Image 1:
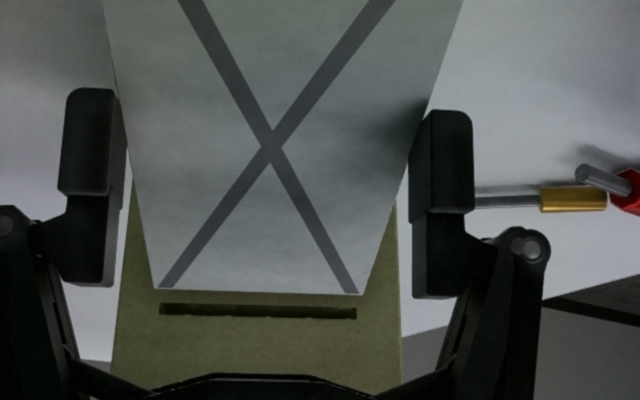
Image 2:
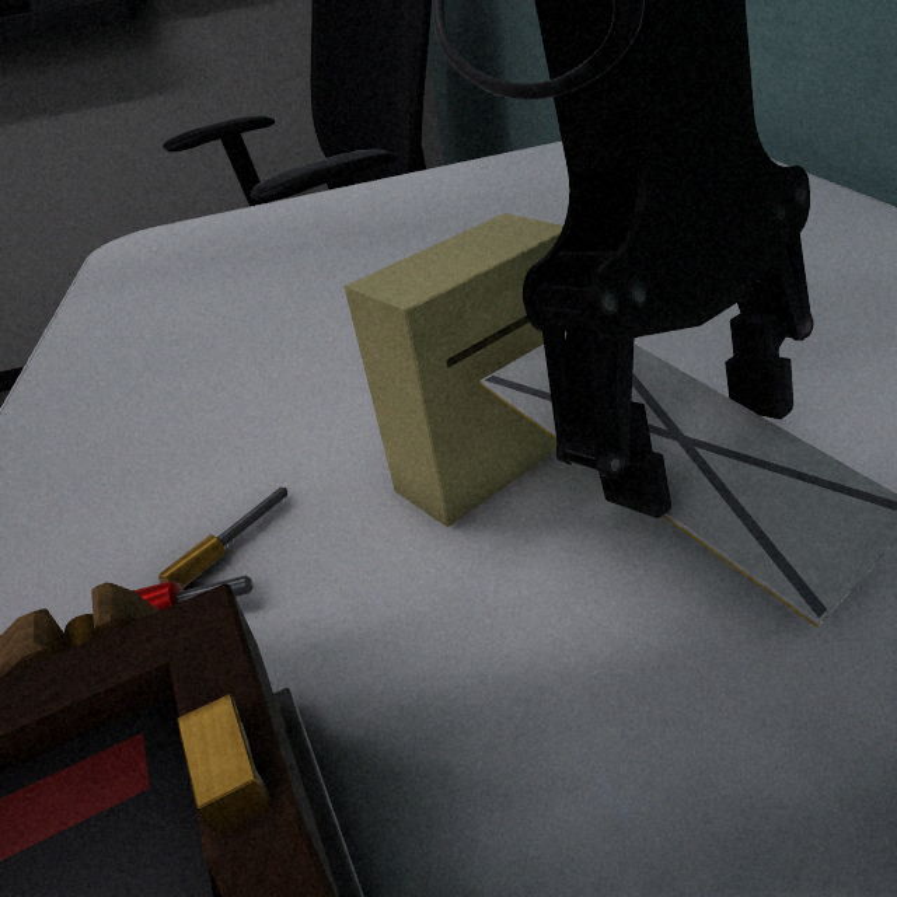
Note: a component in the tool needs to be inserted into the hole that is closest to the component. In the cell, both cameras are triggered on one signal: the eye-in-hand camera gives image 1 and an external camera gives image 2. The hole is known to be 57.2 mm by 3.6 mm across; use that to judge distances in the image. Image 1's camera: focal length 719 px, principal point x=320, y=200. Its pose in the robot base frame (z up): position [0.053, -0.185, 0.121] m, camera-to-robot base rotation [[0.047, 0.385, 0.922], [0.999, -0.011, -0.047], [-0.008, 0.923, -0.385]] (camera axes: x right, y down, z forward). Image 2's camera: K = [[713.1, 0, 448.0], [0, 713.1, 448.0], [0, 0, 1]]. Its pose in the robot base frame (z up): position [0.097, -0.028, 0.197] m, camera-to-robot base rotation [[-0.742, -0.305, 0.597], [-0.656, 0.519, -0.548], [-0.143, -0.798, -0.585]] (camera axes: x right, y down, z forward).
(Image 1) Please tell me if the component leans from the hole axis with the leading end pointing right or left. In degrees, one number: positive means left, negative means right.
1

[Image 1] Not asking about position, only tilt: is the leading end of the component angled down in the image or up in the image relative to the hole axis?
Down

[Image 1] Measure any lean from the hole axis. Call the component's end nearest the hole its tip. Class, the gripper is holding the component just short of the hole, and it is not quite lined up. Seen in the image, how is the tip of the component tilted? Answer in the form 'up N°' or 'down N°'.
down 11°

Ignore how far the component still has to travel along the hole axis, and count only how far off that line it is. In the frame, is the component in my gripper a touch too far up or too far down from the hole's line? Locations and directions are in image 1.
up

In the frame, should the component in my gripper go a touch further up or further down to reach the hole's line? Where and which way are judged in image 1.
down

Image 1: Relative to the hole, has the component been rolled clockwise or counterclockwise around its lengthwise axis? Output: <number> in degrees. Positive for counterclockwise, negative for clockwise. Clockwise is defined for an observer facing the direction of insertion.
0
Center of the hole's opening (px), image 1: x=259, y=311
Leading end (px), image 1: x=259, y=288
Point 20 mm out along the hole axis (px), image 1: x=259, y=292
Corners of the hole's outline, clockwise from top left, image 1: x=159, y=302, x=356, y=307, x=356, y=319, x=158, y=314
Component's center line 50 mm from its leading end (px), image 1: x=268, y=180
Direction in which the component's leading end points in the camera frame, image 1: [-0.11, 0.56, 0.82]
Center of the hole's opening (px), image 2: x=503, y=332
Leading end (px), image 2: x=537, y=349
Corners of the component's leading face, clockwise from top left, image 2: x=480, y=380, x=589, y=317, x=588, y=322, x=479, y=385
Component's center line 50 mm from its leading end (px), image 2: x=647, y=420
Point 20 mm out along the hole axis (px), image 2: x=542, y=347
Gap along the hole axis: 1.72 cm
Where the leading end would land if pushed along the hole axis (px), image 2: x=503, y=337
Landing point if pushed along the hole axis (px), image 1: x=259, y=304

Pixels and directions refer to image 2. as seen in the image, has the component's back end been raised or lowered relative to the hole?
it's been lowered.

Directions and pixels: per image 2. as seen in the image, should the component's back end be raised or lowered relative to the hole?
it should be raised.

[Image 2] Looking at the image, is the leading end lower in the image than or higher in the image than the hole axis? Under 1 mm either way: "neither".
Lower
